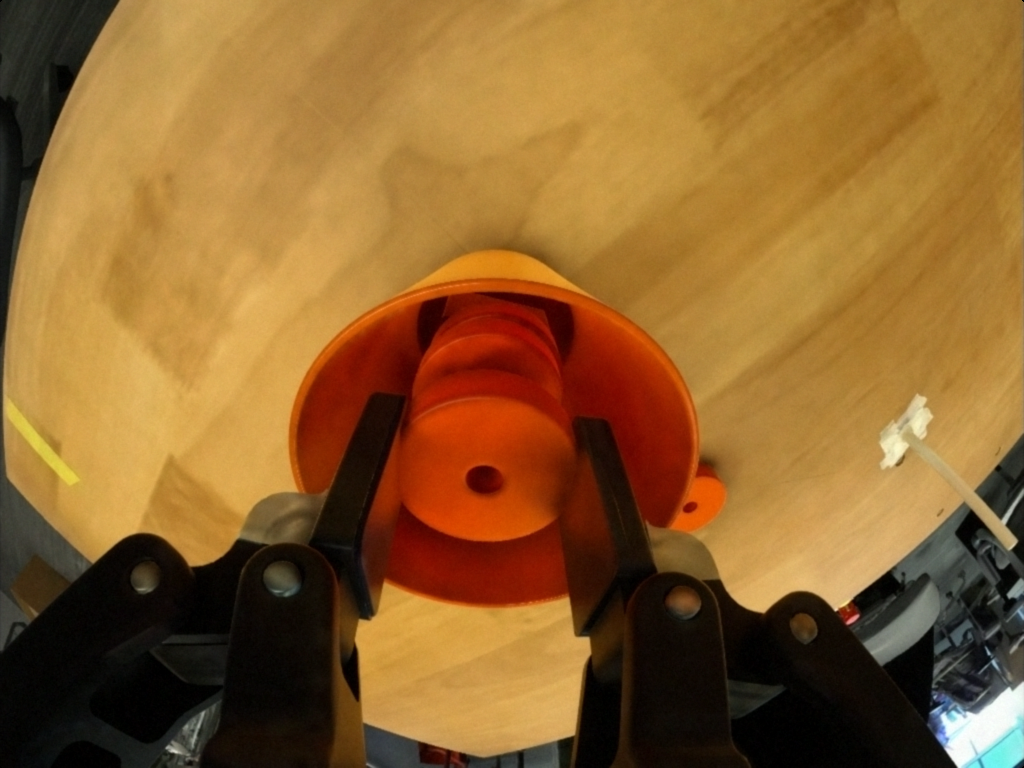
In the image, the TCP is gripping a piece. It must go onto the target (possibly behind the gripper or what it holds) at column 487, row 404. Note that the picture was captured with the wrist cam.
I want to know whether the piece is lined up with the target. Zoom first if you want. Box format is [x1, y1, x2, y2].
[310, 240, 630, 560]
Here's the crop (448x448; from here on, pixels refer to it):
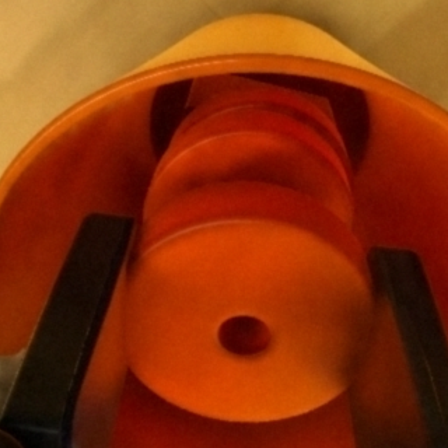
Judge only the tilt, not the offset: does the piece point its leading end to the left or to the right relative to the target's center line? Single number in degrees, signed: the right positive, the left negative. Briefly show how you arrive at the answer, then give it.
Leading end at [245, 290]
10 mm back along its center line: [243, 336]
If it were straight, that would be at [244, 334]
The difference has a component of 0.3 px to the left
At about 7.47 px/mm, that's 0.3 / 7.47 = 0.0 mm
Its rear end leans asin(0.0 / 10) = 0° that way
So: 0
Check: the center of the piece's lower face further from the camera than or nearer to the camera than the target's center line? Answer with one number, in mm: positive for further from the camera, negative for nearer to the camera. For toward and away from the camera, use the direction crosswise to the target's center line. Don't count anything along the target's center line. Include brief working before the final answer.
Leading end at [245, 290], target at [248, 230]
Gap along the axis ≈ 17.4 mm
Pushed straight on, it lands at [248, 230]
Its miss has a component of 0.3 px nearer to the camera
Scale that way ≈ 5.03 px/mm
Offset = 0.3 / 5.03 = 0.1 mm
So: -0.1
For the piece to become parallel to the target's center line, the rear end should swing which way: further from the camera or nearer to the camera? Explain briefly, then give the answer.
If it were straight, the piece would be seen about 36° from end-on
It's seen about 38° from end-on
Its rear end leans 38 - 36 = 2° further from the camera, so its leading end points nearer to the camera
So: nearer
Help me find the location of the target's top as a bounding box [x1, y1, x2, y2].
[142, 129, 356, 315]
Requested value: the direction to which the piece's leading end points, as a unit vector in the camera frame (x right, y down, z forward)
[-0.02, -0.49, 0.87]
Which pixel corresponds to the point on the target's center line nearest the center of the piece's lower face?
[245, 290]
